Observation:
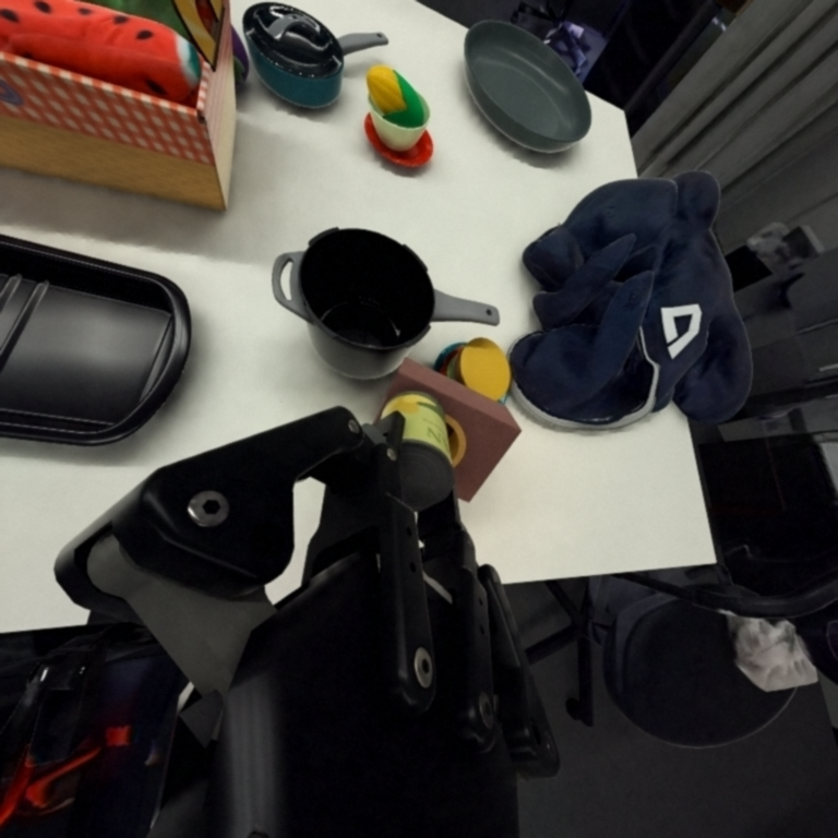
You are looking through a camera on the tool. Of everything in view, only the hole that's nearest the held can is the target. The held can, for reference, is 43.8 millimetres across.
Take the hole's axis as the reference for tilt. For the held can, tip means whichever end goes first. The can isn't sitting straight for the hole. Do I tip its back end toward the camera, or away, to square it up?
Toward
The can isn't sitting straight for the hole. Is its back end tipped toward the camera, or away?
Away
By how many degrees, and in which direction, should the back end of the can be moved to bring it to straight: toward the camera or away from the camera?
3°, toward the camera
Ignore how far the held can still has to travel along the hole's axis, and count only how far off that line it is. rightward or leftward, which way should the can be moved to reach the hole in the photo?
rightward
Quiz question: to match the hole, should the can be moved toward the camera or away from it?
Away from it
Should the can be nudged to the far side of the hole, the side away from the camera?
Yes
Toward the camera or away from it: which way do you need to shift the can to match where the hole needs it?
Away
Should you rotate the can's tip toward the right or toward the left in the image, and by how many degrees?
Toward the right, 2°
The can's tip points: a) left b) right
a
